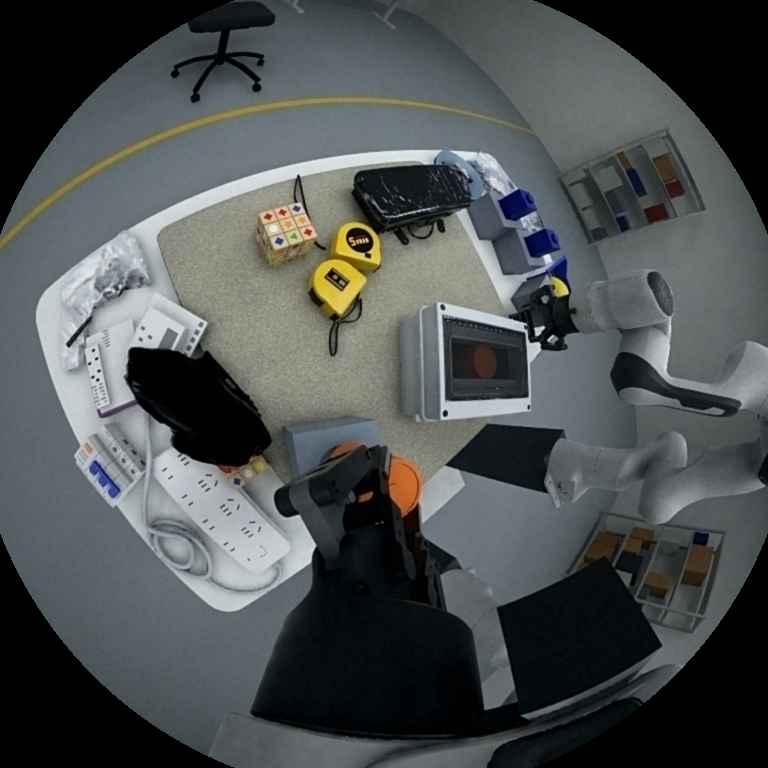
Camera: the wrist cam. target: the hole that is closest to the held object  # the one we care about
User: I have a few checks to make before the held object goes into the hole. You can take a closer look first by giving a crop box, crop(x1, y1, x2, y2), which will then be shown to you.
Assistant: crop(270, 380, 390, 500)
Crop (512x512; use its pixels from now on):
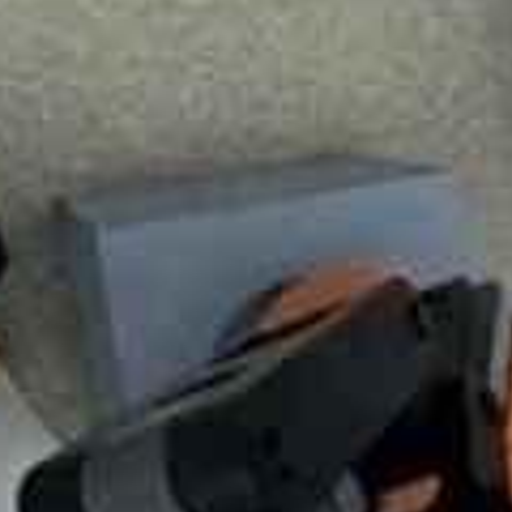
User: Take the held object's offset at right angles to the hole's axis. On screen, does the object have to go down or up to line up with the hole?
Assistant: Down
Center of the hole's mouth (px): (311, 383)
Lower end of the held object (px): (352, 368)
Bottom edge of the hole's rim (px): (314, 484)
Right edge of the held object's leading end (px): (452, 358)
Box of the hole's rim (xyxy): [207, 278, 410, 484]
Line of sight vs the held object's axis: 24.3°
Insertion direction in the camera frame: [-0.46, 0.04, 0.89]
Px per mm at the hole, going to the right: 3.9
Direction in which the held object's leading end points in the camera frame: [-0.44, 0.04, 0.90]
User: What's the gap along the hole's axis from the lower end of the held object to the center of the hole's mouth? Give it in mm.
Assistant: Unclear at this size: probably 8 to 39 mm. A closer look would settle it.
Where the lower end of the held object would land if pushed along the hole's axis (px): (312, 343)
